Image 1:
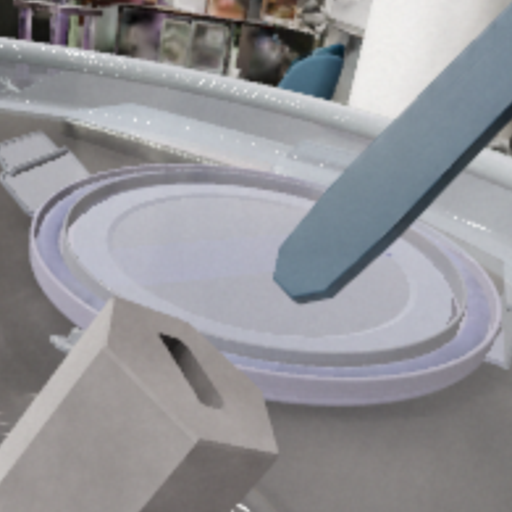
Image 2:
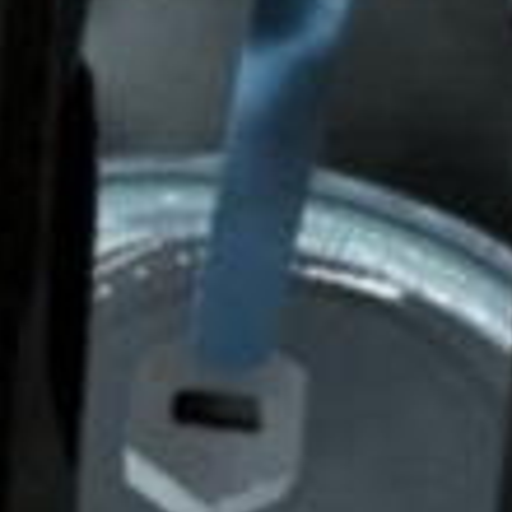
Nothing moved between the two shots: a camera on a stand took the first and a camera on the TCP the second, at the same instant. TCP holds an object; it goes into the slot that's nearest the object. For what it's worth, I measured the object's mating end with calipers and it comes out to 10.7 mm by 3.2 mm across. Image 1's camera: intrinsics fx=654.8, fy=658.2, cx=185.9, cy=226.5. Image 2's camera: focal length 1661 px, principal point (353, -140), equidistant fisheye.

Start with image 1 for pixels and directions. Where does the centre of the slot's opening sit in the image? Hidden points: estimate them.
(192, 370)
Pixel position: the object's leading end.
(285, 292)
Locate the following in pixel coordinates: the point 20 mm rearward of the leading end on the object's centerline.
(404, 171)
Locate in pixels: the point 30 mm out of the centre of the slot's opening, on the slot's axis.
(351, 173)
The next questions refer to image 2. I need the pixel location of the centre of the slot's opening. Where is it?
(217, 409)
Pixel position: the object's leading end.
(229, 363)
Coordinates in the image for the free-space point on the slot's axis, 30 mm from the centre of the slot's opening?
(229, 365)
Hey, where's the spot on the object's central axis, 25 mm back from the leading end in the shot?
(241, 286)
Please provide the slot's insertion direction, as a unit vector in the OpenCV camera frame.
[-0.12, 0.49, 0.86]
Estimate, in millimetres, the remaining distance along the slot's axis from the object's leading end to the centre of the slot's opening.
14.2 mm
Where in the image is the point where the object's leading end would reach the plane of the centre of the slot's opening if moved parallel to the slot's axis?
(224, 384)
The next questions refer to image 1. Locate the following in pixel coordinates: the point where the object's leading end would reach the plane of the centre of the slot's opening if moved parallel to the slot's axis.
(214, 379)
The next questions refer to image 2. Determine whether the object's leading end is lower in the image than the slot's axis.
no
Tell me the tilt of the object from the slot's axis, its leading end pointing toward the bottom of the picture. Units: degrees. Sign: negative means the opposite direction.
10
